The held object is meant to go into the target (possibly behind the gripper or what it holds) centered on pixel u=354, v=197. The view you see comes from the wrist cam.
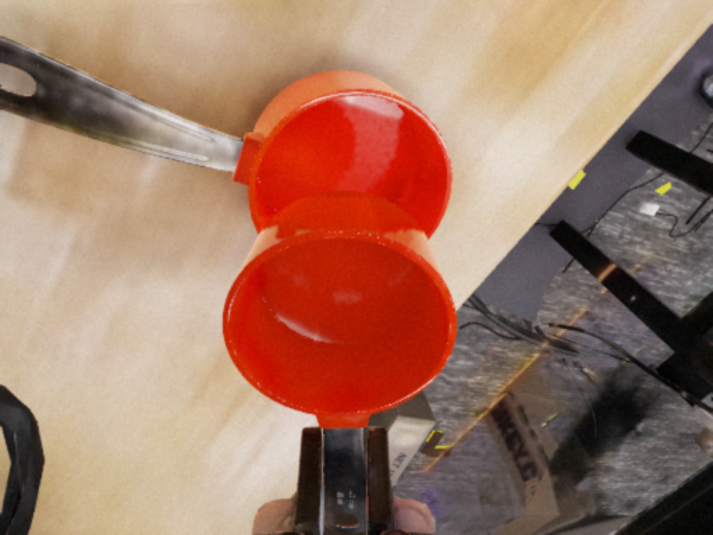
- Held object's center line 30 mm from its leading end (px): (341,330)
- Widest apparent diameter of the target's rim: 197 px
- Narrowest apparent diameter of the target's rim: 175 px
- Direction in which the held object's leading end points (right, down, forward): [-0.01, -0.49, 0.87]
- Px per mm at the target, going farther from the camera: 2.5
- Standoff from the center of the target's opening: 24 mm
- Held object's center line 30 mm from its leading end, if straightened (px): (362,336)
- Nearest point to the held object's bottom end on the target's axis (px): (369,229)
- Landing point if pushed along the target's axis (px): (331,238)

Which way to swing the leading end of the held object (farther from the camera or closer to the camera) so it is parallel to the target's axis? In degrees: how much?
Closer, 8°

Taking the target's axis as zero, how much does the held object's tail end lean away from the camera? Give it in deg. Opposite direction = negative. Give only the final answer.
-8

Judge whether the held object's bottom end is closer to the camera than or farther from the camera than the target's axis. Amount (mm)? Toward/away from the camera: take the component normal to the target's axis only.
Farther, 13 mm

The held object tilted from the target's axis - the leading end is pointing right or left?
Right

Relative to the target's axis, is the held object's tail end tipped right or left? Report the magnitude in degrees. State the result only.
Left, 9°
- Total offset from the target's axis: 18 mm
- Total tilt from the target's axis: 13°
